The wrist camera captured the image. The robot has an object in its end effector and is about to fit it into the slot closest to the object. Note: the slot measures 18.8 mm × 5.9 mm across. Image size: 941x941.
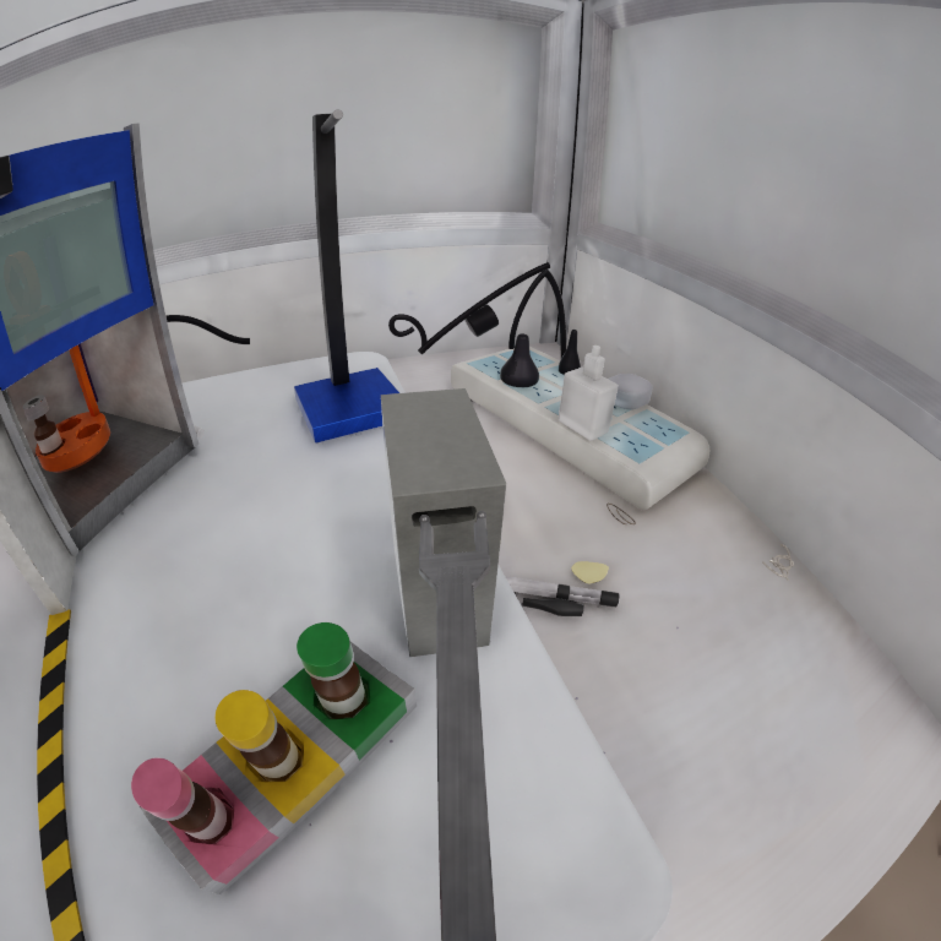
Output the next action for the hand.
Swing the object's tail end 9 degrees right, pivoting on its leading end. Twist it 5 degrees clockwise, as seen from its tail end. Move the object 2.4 mm left and 10.4 mm to the far side. Then push it straight in.
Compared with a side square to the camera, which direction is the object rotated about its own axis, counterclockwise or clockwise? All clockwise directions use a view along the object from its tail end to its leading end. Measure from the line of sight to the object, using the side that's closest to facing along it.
counterclockwise
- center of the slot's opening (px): x=444, y=517
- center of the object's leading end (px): x=453, y=515
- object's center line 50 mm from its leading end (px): x=458, y=693
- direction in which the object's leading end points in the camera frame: [-0.04, -0.60, 0.80]
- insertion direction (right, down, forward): [-0.20, -0.59, 0.78]
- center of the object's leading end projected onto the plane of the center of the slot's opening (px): x=445, y=487
